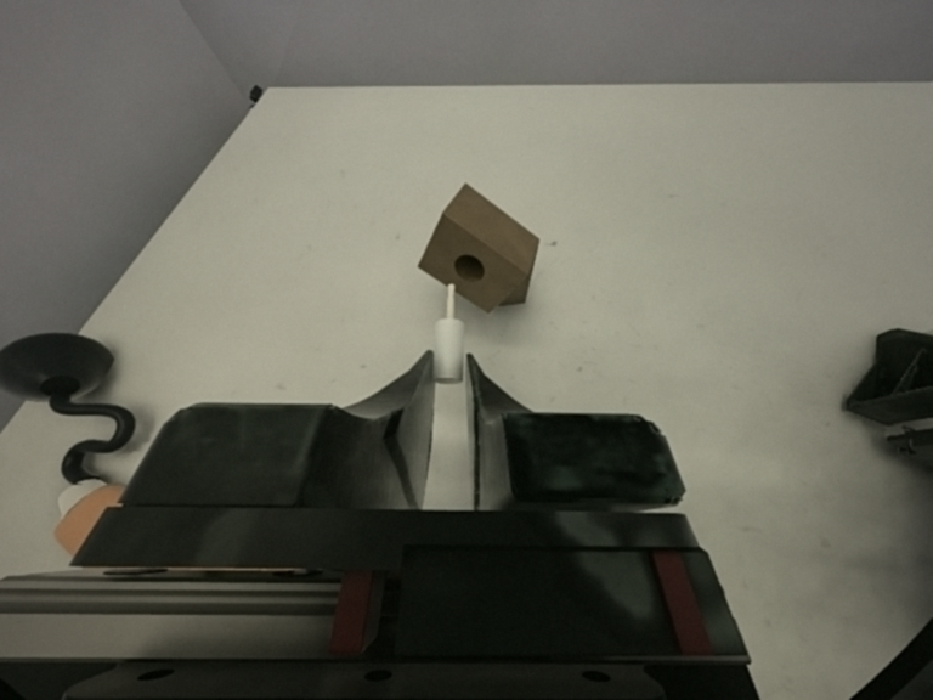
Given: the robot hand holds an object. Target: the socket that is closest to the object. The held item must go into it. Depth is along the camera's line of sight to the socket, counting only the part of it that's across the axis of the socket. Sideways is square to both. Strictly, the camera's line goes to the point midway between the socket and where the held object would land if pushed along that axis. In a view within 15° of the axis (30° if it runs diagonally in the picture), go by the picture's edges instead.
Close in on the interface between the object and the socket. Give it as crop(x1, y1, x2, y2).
crop(350, 180, 540, 370)
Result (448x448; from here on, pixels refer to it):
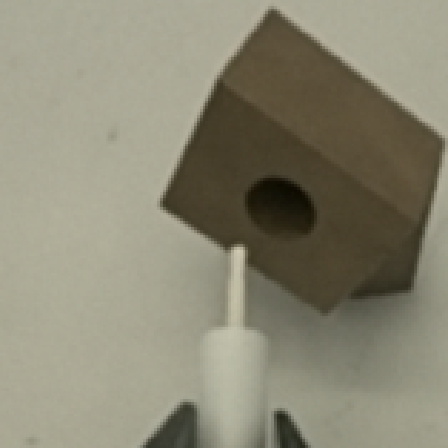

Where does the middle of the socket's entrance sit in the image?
(280, 210)

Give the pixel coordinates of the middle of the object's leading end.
(238, 247)

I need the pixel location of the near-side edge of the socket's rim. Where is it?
(295, 183)

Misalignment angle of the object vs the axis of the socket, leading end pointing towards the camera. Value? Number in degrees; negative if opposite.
11

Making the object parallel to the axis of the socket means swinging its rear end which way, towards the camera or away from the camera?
towards

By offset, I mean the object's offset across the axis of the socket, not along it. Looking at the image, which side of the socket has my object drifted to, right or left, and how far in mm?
Left, 4.8 mm

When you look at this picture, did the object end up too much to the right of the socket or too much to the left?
left

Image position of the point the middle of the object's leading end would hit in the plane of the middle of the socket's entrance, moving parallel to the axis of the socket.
(266, 197)

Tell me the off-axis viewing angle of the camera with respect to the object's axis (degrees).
58 degrees

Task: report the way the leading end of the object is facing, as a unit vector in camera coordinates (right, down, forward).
[0.01, -0.95, 0.31]

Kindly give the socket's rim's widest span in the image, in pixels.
75 px

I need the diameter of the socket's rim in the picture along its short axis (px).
58 px

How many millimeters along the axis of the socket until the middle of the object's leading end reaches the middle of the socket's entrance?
20.6 mm
